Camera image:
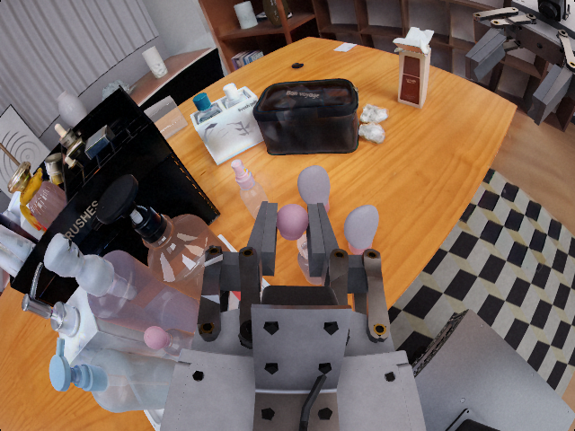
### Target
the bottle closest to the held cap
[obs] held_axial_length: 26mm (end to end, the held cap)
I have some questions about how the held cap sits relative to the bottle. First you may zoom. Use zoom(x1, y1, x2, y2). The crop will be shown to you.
zoom(240, 180, 350, 290)
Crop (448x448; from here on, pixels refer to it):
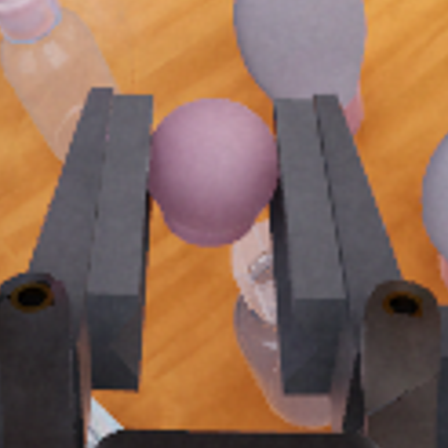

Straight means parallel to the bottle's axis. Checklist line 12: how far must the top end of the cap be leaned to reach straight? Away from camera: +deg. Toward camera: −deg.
-3.8°

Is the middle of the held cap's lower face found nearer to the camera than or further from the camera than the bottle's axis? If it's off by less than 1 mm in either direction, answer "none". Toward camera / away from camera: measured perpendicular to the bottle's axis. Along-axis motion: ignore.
Nearer

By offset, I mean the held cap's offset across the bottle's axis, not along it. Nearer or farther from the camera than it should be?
nearer
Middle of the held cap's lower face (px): [209, 208]
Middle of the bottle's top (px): [268, 252]
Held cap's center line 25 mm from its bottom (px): [214, 122]
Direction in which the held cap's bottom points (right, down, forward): [-0.03, 0.66, 0.75]
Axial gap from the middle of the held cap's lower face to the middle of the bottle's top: 36 mm
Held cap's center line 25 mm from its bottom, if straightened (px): [179, 140]
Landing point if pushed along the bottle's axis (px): [242, 284]
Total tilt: 16.6 degrees
